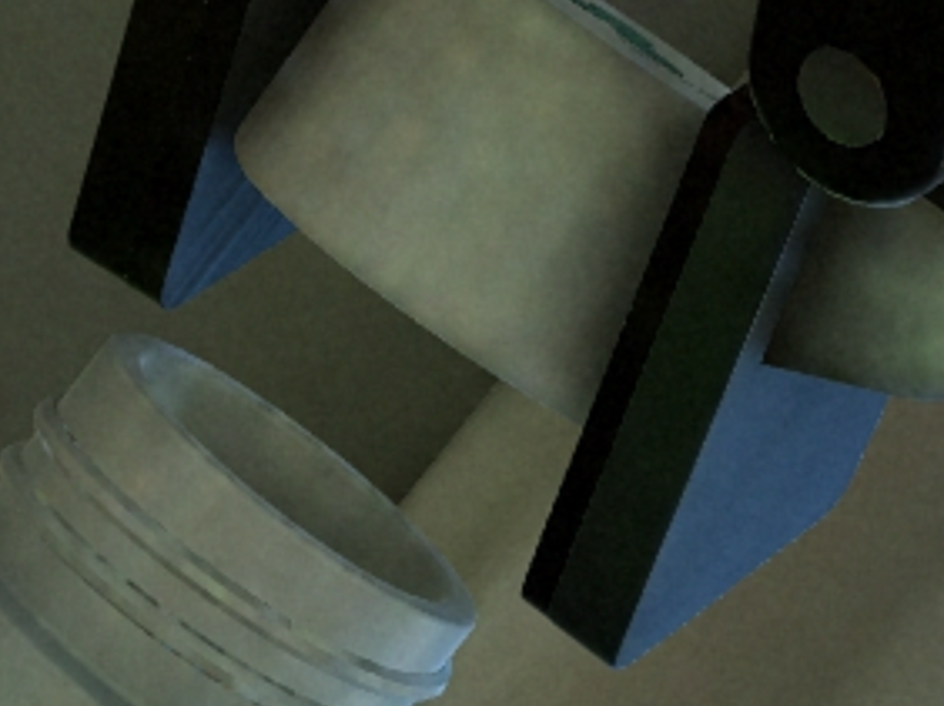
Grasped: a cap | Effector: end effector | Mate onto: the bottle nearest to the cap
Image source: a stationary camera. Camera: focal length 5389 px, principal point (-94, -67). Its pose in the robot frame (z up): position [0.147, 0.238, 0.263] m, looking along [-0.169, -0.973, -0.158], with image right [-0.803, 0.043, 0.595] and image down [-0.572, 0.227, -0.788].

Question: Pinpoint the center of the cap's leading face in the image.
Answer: (453, 307)
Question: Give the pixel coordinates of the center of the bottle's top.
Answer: (296, 474)
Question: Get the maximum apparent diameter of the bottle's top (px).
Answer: 464 px
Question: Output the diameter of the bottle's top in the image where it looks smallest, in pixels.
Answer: 89 px
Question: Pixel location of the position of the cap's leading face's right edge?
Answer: (684, 469)
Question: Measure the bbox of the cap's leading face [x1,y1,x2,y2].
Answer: [223, 146, 683, 472]
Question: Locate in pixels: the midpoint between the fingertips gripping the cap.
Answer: (452, 387)
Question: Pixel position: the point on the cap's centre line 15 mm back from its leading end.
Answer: (612, 79)
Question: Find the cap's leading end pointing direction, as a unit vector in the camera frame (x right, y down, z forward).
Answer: [-0.56, 0.82, 0.13]
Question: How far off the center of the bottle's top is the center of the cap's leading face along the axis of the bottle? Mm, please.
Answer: 12.1 mm
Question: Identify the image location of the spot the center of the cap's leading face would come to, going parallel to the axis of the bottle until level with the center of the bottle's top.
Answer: (316, 481)
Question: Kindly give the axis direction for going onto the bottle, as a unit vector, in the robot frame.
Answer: [0.00, 0.00, -1.00]
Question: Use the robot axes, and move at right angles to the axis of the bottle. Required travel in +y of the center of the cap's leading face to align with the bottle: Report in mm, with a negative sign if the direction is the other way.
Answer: 1.6
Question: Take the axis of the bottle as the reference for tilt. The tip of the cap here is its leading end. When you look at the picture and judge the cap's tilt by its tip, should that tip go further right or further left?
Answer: The tip should go further left.
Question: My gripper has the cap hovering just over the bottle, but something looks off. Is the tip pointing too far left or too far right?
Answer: Too far right.
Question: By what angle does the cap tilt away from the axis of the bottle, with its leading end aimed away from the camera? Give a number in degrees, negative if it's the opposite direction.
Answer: -1
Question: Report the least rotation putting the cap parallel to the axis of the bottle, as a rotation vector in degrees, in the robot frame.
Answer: [-2, -3, 0]
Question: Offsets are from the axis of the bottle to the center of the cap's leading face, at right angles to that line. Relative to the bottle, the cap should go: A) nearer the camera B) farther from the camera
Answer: A
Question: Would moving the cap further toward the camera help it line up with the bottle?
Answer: Yes
